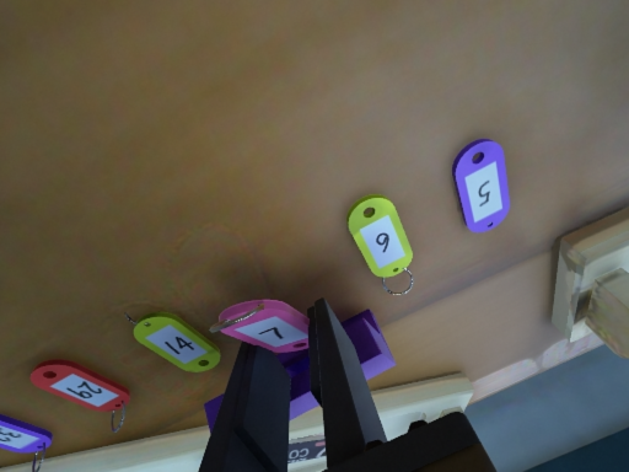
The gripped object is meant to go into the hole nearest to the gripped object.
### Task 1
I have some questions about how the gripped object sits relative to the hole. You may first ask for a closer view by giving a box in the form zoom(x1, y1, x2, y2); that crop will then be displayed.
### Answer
zoom(180, 250, 350, 420)
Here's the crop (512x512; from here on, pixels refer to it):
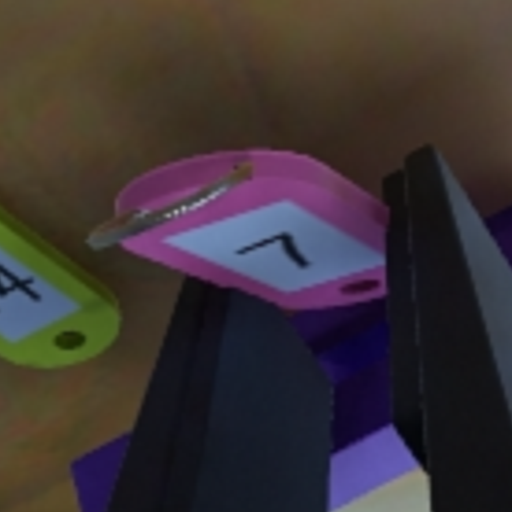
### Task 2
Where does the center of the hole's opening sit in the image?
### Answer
(392, 334)
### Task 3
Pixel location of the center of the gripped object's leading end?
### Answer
(378, 285)
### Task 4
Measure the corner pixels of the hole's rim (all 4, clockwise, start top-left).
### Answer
(312, 358), (460, 279), (474, 310), (323, 390)
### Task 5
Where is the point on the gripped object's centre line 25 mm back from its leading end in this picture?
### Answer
(291, 240)
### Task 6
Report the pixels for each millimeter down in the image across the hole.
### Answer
8.1
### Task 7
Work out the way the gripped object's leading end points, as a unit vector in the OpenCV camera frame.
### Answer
[0.36, 0.44, 0.82]
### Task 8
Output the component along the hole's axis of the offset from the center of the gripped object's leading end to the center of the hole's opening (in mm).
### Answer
6
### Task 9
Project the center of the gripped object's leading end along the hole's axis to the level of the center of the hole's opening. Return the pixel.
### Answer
(395, 292)
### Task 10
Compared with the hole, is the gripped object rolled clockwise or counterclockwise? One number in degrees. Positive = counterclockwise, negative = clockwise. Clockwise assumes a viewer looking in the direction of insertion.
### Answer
-12
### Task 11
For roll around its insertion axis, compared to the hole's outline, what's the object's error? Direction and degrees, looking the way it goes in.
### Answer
Clockwise 12°
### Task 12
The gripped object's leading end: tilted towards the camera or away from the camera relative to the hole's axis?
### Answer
towards
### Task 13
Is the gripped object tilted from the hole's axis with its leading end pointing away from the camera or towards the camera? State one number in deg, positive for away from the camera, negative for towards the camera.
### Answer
-3
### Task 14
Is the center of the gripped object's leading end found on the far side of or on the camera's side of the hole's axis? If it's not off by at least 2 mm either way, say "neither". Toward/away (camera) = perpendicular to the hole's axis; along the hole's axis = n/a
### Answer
neither
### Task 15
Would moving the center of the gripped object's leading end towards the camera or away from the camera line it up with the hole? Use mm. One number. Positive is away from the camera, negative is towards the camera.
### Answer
-2
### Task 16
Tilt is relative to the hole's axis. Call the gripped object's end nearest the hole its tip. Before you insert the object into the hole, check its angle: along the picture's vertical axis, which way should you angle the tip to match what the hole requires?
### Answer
Up
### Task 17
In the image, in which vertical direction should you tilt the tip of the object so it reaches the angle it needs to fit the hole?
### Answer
Up
